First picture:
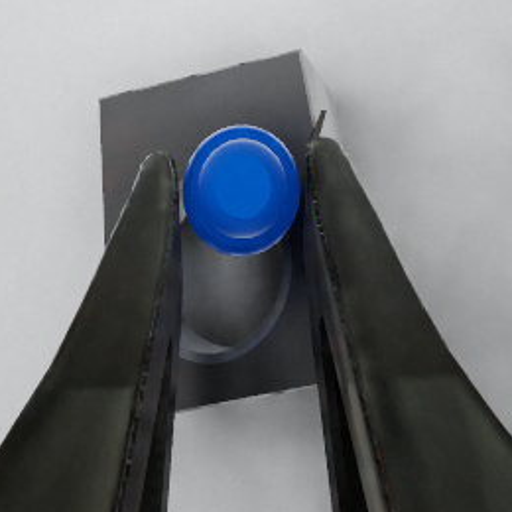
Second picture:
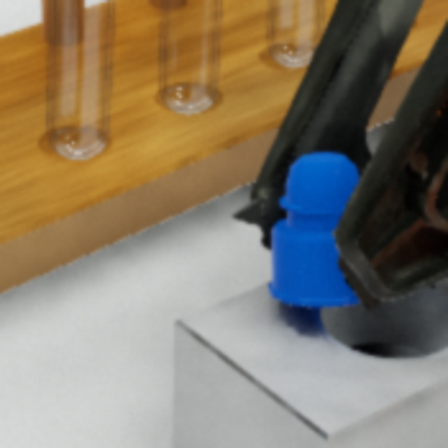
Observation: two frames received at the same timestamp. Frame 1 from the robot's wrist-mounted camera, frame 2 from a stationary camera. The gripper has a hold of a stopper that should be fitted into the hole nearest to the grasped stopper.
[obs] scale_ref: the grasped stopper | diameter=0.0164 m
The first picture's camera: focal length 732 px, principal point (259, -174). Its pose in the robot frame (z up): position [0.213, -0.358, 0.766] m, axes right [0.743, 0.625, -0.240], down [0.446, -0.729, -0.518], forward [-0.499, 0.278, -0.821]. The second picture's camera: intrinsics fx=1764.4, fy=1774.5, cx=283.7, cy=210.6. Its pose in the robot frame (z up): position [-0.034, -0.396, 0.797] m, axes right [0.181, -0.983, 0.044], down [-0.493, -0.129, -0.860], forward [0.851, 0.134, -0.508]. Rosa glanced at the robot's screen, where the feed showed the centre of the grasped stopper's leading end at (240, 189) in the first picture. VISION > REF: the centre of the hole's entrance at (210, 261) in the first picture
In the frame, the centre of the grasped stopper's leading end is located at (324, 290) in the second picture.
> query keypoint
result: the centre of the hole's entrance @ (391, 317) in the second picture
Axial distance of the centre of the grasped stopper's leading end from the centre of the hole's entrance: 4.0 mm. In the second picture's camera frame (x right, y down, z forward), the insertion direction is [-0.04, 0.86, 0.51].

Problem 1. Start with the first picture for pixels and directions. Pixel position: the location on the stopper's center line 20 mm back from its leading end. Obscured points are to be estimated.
(243, 186)

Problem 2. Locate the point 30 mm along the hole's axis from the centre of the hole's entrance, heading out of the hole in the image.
(128, 253)

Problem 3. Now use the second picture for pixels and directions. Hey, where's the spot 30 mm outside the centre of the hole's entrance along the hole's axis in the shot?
(407, 138)

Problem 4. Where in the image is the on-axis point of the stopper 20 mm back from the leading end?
(323, 157)

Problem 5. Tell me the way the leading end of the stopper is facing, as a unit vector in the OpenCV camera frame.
[0.02, 0.97, 0.24]

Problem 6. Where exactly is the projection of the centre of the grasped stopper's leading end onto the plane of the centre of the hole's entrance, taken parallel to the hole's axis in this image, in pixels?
(323, 313)

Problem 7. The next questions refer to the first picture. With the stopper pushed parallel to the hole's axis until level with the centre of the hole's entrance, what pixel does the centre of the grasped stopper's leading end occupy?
(247, 192)

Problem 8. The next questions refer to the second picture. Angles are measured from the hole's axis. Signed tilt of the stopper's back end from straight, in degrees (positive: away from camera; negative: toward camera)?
+16°

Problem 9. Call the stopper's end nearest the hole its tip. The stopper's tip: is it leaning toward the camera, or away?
toward

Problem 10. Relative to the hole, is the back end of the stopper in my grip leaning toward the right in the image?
No

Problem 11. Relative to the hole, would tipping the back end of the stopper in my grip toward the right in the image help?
Yes

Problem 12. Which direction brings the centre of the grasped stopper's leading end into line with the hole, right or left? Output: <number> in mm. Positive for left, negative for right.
-10

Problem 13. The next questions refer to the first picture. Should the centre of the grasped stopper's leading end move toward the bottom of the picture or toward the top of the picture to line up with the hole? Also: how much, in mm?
Down, 10 mm

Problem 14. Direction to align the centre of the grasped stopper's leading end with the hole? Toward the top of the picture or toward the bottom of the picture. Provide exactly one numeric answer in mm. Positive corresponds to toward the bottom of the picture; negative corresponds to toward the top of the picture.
10
